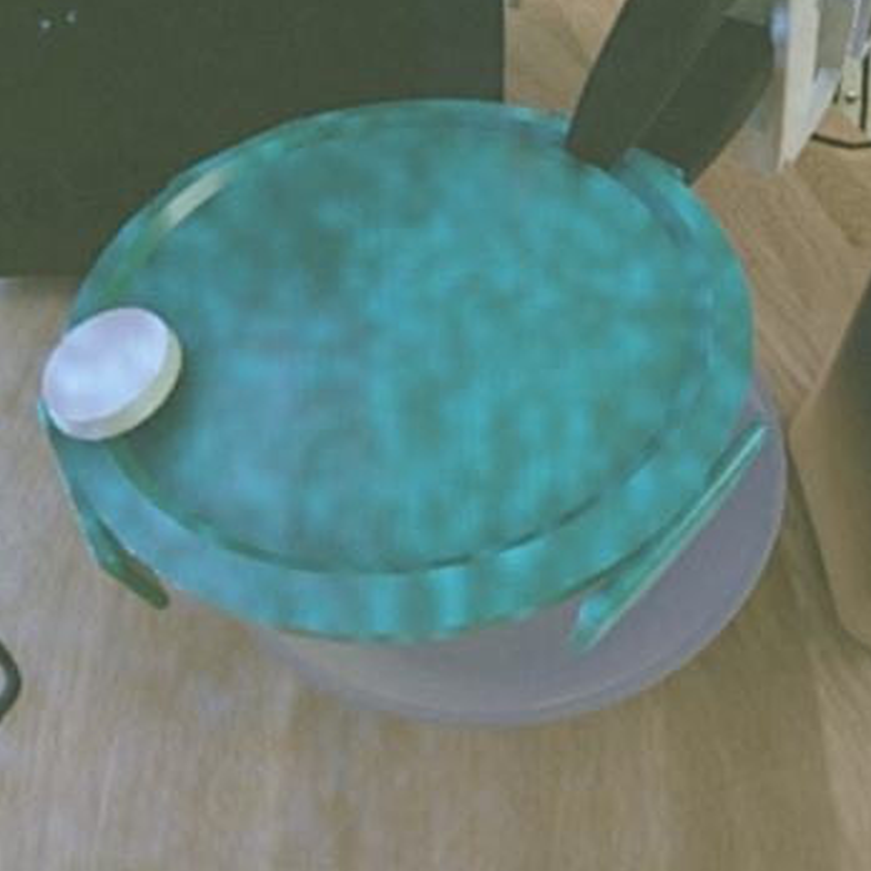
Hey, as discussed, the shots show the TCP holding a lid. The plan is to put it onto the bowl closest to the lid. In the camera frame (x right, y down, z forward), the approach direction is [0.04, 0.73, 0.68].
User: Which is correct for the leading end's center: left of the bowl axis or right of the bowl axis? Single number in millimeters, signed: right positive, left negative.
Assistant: -17.8

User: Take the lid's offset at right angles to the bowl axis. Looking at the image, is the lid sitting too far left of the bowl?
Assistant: Yes

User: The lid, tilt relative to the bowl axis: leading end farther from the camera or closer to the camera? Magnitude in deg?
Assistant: farther, 3°

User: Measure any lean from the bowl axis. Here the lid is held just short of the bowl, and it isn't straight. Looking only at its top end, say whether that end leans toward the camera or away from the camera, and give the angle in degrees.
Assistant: Toward the camera, 3°

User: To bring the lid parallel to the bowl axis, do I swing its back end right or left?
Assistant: right

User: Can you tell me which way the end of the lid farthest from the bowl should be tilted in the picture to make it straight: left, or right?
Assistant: Right

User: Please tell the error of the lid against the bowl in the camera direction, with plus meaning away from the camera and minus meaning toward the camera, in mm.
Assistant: +12.1 mm

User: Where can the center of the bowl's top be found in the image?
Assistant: [484, 403]

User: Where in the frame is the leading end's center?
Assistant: [401, 343]

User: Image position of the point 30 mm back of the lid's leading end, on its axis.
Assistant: [382, 240]

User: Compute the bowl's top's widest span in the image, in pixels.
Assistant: 607 px

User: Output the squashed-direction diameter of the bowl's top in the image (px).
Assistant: 504 px

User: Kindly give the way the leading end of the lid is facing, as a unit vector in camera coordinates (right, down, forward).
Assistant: [0.07, 0.70, 0.71]

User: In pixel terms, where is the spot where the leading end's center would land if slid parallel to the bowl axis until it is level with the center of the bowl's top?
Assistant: [404, 367]
